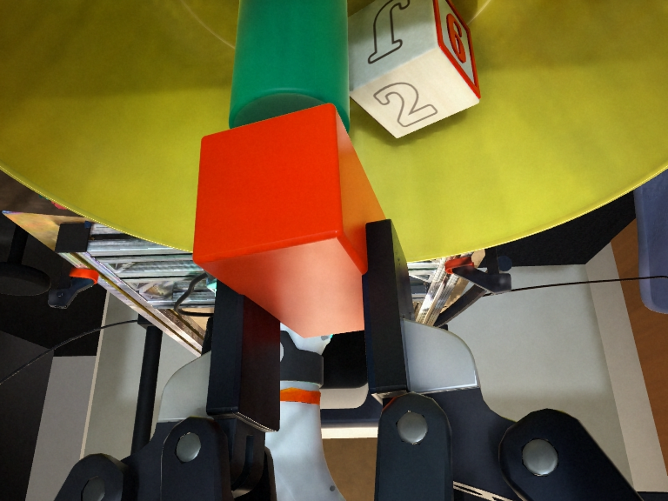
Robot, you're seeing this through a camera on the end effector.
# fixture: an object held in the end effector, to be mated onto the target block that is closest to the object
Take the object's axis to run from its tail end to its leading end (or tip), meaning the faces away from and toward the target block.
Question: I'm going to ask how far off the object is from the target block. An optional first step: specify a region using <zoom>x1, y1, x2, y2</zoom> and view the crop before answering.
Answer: <zoom>140, 10, 450, 320</zoom>
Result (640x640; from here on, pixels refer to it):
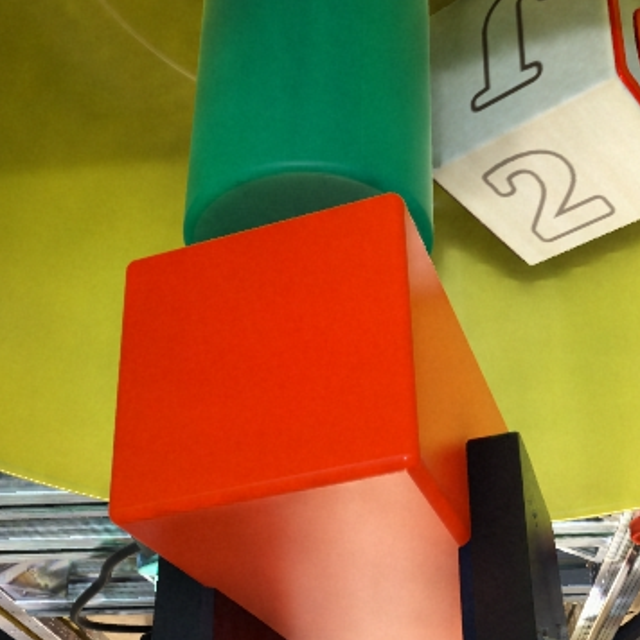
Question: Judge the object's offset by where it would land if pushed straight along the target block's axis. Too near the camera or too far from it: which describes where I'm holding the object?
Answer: Too far from it.
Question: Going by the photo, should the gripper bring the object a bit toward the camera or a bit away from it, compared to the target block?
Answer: A bit toward the camera, 11.7 mm.
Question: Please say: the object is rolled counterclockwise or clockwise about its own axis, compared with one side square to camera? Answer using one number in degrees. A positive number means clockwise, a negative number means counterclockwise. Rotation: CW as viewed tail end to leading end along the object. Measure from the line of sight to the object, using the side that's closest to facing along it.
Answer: -17
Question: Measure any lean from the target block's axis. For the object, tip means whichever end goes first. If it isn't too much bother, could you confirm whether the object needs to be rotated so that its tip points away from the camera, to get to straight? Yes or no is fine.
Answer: No
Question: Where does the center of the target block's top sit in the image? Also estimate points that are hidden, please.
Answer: [309, 252]
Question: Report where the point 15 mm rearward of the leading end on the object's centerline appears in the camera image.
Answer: [362, 480]
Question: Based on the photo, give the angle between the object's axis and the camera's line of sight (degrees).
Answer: 58
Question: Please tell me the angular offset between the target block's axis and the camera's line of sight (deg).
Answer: 54
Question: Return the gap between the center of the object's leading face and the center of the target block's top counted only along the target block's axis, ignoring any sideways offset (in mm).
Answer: 8.5
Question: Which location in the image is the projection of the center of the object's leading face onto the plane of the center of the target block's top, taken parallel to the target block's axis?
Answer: [357, 309]
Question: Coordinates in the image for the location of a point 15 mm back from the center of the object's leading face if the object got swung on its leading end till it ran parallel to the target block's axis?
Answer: [357, 483]
